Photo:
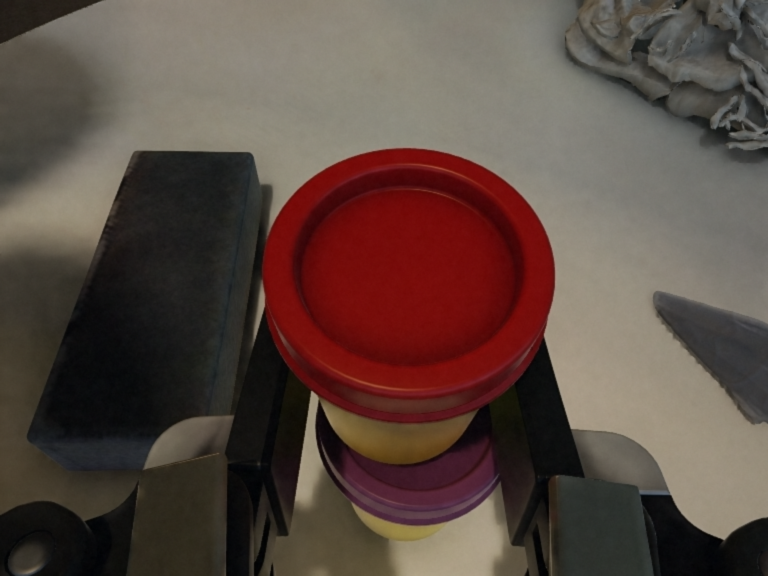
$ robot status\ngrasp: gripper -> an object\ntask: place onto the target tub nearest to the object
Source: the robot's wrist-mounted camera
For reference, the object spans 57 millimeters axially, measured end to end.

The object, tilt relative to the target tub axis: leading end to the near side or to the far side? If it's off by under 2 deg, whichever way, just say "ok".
Far side

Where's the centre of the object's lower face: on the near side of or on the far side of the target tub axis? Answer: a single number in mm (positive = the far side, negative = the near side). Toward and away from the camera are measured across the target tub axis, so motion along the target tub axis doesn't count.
2.6

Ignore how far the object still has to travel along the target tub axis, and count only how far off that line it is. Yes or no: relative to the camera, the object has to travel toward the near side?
Yes

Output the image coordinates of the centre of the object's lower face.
x=398, y=386

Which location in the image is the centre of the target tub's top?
x=416, y=406

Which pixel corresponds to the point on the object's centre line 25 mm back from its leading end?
x=402, y=343

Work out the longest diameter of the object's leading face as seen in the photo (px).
154

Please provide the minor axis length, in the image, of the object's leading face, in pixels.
148

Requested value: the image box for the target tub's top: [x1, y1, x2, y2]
[316, 322, 516, 509]

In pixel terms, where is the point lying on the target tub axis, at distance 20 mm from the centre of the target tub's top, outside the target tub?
x=423, y=366

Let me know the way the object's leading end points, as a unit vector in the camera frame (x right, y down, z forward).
[0.00, 0.49, 0.87]

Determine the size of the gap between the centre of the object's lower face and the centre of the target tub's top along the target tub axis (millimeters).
4.0

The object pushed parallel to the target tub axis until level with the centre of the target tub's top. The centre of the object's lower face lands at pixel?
x=398, y=393

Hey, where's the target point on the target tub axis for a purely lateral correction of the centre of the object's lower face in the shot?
x=417, y=399
